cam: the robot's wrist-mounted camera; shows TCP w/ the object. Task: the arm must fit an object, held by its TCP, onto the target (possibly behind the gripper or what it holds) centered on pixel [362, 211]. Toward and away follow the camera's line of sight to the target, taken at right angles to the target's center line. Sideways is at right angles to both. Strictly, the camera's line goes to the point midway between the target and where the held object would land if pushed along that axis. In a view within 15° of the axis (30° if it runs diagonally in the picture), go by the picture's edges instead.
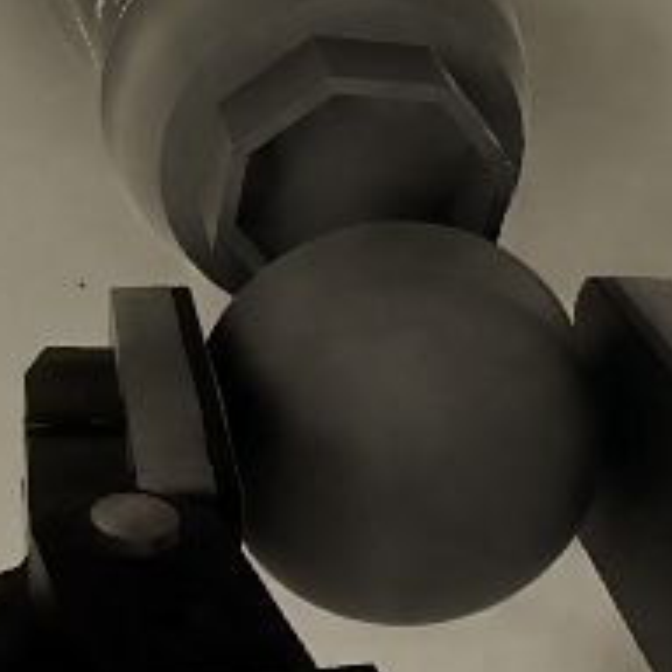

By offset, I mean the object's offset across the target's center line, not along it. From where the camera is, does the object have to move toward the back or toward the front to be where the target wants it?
front

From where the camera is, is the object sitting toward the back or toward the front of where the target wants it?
back

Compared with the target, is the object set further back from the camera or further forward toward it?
Further back

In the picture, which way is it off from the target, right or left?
left

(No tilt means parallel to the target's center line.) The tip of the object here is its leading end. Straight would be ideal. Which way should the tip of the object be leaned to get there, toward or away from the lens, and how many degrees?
Toward the lens, 7.4°
